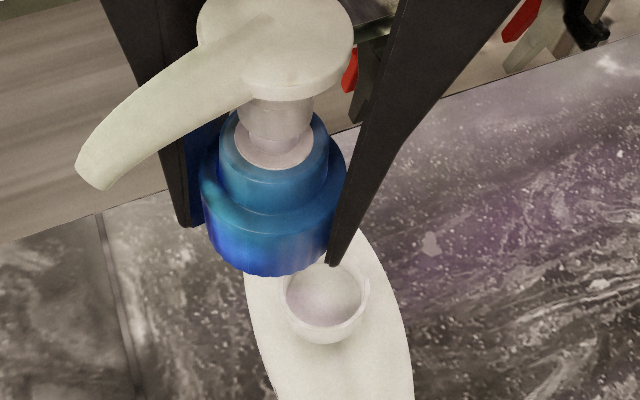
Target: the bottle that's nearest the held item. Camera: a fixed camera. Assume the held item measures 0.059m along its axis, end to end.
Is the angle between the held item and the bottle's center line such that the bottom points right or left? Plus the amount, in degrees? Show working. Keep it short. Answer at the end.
Bottom at x=272, y=218
50 mm back along its center line: x=273, y=68
If it were straight, that would be at x=247, y=76
The difference has a component of 26.1 px right
At about 6.53 px/mm, that's 26.1 / 6.53 = 4.0 mm
Its upper end leans asin(4.0 / 50) = 5° that way, so its bottom points left
Answer: 5° left
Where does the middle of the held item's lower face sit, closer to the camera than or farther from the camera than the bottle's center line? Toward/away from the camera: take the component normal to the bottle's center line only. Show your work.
Bottom at x=272, y=218, bottle at x=323, y=286
Gap along the axis ≈ 34.0 mm
Pushed straight on, it lands at x=280, y=269
Its miss has a component of 20.6 px farther from the camera
Scale that way ≈ 3.3 px/mm
Offset = 20.6 / 3.3 = 6.2 mm
Answer: farther
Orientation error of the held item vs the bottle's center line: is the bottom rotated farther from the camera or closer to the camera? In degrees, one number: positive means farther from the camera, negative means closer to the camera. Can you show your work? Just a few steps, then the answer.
If it were straight, the held item would be seen about 26° from end-on
It's seen about 28° from end-on
Its upper end leans 28 - 26 = 2° farther from the camera, so its bottom points closer to the camera
Answer: -2
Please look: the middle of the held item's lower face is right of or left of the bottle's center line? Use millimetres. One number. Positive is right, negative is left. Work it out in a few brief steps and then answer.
Bottom at x=272, y=218, bottle at x=323, y=286
Gap along the axis ≈ 34.0 mm
Pushed straight on, it lands at x=280, y=269
Its miss has a component of 41.7 px left
Scale that way ≈ 3.47 px/mm
Offset = 41.7 / 3.47 = 12.0 mm
Answer: -12.0
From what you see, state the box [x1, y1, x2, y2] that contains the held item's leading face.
[206, 165, 336, 278]
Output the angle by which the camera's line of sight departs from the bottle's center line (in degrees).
19
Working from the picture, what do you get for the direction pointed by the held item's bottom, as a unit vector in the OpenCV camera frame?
[-0.08, 0.49, 0.87]
